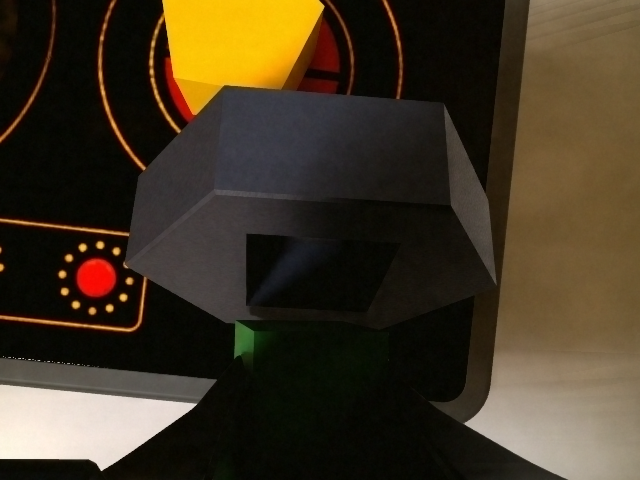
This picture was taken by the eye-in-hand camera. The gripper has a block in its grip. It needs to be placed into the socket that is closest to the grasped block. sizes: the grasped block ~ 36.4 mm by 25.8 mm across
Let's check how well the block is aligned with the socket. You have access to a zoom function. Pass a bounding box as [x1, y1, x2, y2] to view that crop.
[110, 110, 480, 480]
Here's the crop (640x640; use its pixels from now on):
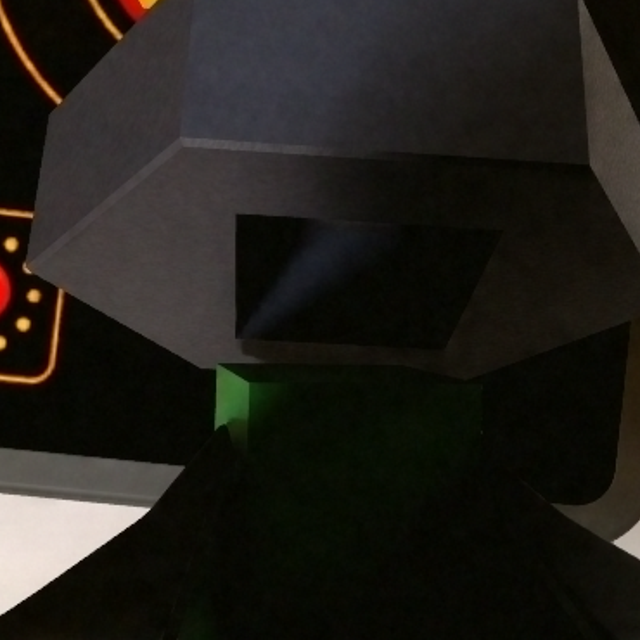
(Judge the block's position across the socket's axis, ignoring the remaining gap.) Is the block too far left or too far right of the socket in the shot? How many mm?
Left, 2.0 mm
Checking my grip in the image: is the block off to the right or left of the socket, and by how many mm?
Left, 2.0 mm
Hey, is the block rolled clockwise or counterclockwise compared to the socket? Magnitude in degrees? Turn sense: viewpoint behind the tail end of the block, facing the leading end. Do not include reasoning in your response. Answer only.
clockwise, 7 degrees
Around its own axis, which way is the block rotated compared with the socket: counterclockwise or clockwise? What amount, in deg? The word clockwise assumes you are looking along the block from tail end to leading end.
clockwise, 7 degrees
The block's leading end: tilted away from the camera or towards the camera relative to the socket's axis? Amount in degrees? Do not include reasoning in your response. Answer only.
towards, 22 degrees
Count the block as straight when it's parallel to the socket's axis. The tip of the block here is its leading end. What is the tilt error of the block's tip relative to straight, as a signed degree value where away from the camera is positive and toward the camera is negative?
-22°
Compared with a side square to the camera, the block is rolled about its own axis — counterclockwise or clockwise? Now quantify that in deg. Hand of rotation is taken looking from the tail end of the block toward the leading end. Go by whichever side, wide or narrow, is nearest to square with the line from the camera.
clockwise, 11 degrees
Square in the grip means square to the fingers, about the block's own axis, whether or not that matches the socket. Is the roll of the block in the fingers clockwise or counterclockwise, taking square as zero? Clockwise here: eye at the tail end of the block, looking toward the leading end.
clockwise
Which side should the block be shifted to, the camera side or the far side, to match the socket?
The camera side, 4.1 mm.
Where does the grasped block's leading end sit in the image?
(335, 372)
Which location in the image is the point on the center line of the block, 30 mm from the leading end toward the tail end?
(330, 620)
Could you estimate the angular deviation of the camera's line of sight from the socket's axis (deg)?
68 degrees
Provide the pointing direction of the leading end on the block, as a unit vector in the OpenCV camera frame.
[0.02, -1.00, 0.07]
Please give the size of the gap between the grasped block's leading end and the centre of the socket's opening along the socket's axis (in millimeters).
9.2 mm
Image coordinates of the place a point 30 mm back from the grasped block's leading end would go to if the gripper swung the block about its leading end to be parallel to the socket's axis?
(327, 628)
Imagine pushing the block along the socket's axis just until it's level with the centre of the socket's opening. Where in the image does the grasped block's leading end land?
(338, 302)
